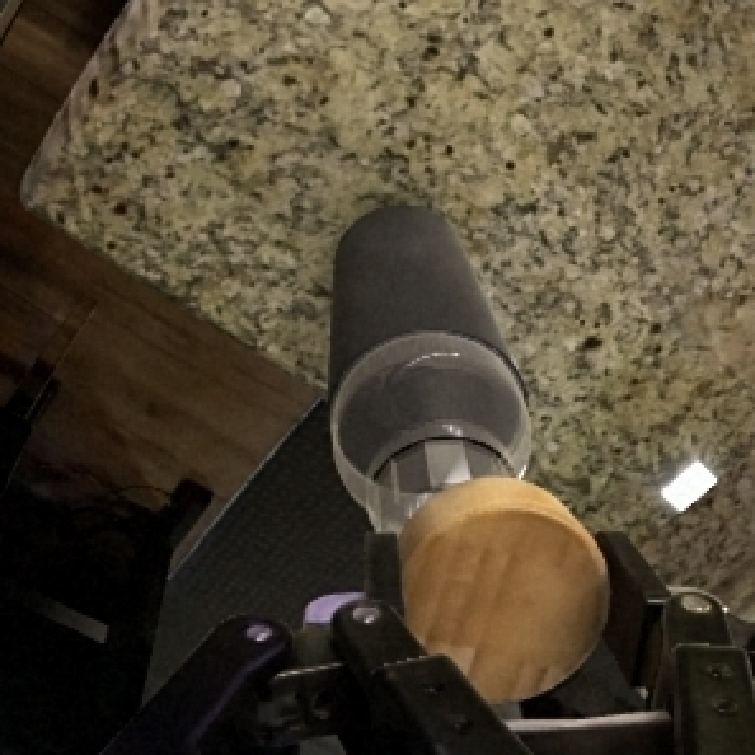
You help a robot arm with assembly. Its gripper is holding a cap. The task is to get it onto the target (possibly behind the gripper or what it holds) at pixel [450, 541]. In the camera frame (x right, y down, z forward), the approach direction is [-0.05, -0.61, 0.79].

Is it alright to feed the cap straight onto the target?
Not yet. Swing the cap's tail end 3.5 degrees to the left and 22.2 degrees away from the viewer, pivoting on its leading end. Shift the cap 9 mm to the left and 9 mm away from the viewer. Then slide it straight on.
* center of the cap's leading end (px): (489, 572)
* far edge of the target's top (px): (461, 593)
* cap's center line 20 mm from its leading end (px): (503, 605)
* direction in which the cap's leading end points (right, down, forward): [-0.03, -0.26, 0.96]
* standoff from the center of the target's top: 24 mm
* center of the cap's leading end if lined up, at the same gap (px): (461, 603)
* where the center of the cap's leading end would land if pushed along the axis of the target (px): (475, 511)
